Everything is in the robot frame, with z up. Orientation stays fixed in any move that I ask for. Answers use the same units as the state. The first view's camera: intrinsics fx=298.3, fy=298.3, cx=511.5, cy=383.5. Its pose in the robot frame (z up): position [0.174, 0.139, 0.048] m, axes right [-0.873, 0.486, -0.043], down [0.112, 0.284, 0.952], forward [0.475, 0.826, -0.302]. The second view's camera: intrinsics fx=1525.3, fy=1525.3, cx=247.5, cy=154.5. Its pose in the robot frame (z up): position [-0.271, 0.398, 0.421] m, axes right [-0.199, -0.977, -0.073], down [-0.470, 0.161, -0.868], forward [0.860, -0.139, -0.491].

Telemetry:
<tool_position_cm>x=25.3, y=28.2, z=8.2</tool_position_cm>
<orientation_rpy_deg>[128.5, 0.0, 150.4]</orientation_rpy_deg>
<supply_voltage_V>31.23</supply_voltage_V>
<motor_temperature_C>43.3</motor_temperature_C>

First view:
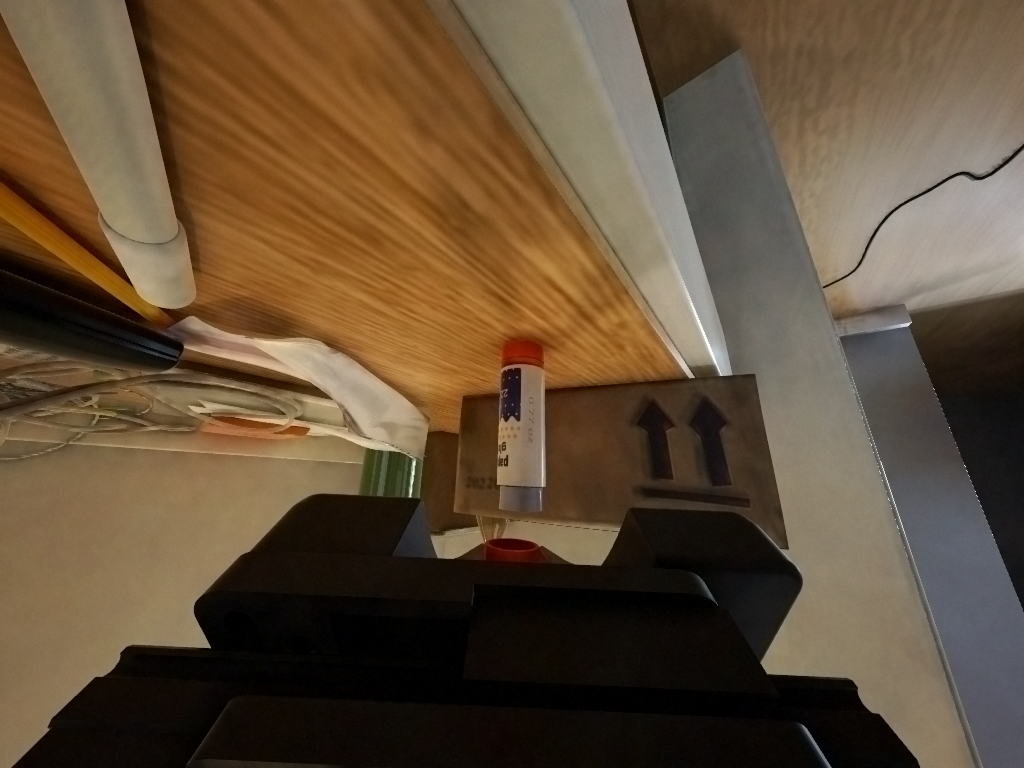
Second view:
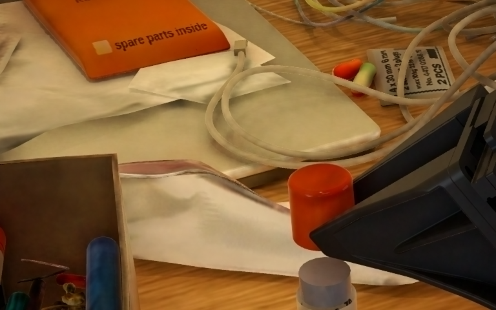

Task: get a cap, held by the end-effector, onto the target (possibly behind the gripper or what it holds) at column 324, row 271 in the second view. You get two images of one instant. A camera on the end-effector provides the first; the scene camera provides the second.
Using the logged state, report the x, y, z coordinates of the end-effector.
x=25.3, y=28.2, z=8.2

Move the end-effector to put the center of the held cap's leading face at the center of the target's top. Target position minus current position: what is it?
x=-0.3, y=0.2, z=-1.6

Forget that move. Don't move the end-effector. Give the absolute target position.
x=25.3, y=28.2, z=8.2

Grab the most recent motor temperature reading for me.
43.3 C
